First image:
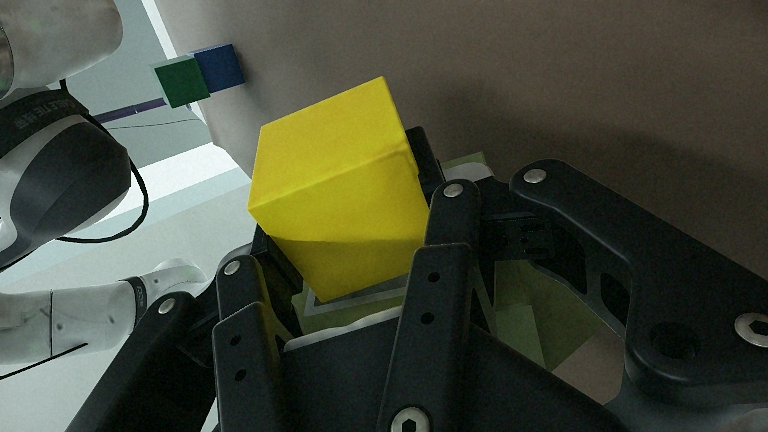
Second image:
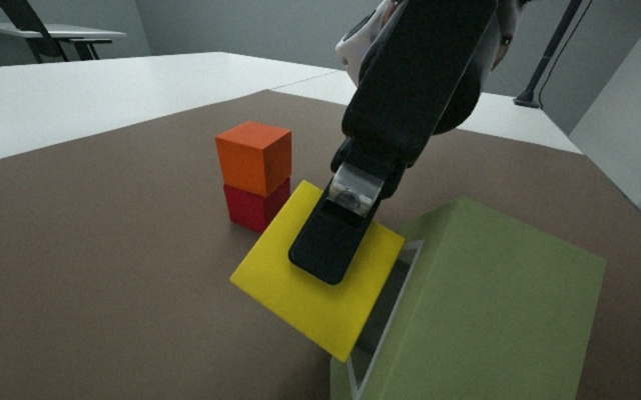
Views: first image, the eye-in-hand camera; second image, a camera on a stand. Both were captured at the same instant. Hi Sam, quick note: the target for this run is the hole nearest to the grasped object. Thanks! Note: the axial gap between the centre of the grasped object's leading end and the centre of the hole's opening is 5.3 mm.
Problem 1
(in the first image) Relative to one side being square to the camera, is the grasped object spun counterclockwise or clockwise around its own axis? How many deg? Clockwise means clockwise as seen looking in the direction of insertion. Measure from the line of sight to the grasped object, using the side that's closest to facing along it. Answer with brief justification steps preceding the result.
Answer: Across its leading end, its midline runs from (319, 255) to (435, 213)
Square to the camera, that would run from (321, 264) to (430, 205)
So it's rolled about 12° clockwise
Answer: Clockwise, 12°
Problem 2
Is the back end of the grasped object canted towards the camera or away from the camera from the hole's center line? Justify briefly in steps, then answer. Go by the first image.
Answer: Leading end at (376, 234)
30 mm back along its center line: (345, 177)
If it were straight, that would be at (345, 173)
The difference has a component of 3.3 px towards the camera
At about 1.38 px/mm, that's 3.3 / 1.38 = 2.4 mm
Its back end leans asin(2.4 / 30) = 5° that way, so its leading end points away from the camera
Answer: Towards
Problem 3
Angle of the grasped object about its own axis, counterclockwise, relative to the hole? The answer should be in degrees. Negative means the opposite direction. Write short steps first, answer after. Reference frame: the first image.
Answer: Across its leading end, its midline runs from (319, 255) to (435, 213)
Matched to the hole, that would run from (320, 248) to (436, 219)
So it's rolled about 9° counterclockwise
Answer: +9
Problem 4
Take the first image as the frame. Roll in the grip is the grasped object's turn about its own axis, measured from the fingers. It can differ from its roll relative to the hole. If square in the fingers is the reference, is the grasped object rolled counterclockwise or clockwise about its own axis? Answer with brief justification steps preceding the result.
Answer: Across its leading end, its midline runs from (319, 255) to (435, 213)
Square in the fingers, that would run from (319, 254) to (435, 214)
So it's rolled about 2° counterclockwise
Answer: Counterclockwise
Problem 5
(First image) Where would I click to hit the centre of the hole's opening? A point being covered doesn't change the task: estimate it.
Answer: (380, 243)
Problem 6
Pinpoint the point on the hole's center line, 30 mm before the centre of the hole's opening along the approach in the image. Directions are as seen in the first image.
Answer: (350, 185)
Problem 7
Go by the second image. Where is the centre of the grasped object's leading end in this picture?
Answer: (365, 296)
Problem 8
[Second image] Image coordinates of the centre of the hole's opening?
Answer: (376, 302)
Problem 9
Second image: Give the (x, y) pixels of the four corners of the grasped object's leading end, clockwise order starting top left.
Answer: (376, 257), (407, 238), (345, 365), (333, 339)
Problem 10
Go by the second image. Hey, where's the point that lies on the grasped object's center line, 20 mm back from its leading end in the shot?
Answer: (327, 271)
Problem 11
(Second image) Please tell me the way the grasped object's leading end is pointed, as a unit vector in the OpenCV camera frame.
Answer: [0.85, 0.50, -0.18]
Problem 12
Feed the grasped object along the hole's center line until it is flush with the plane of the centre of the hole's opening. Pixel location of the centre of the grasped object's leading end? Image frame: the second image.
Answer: (376, 302)
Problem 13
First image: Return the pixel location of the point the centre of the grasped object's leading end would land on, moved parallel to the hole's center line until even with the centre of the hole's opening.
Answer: (381, 244)
